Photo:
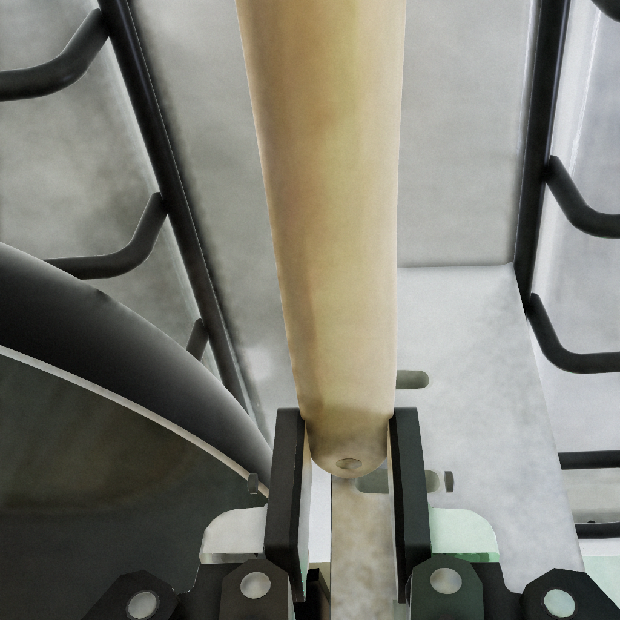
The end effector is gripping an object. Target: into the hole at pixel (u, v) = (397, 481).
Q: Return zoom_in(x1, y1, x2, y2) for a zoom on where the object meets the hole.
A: zoom_in(220, 220, 530, 530)
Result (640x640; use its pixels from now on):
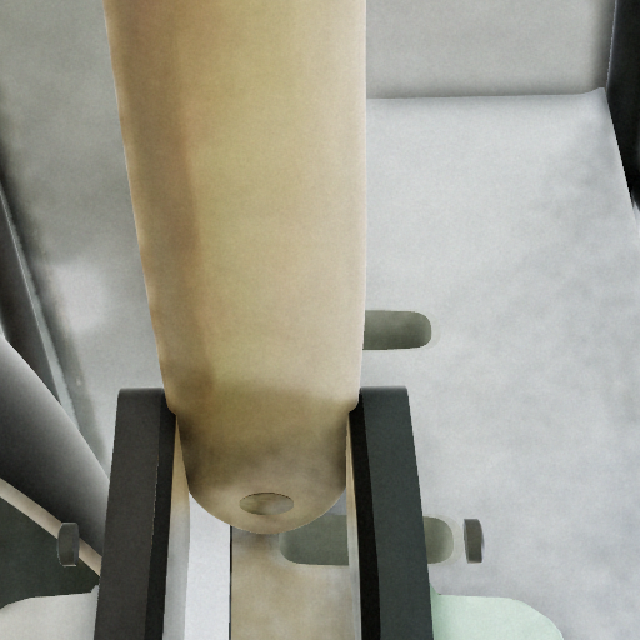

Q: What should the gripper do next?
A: Swing the object's tail end 9° away from the camera, pivoting on its leading end. Shift the object 11.9 mm right and 1.5 mm toward the camera. Then slide it straight in.
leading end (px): [268, 512]
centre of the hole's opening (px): [365, 540]
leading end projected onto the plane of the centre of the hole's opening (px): [269, 526]
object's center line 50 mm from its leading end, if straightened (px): [258, 244]
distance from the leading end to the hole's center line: 12.0 mm
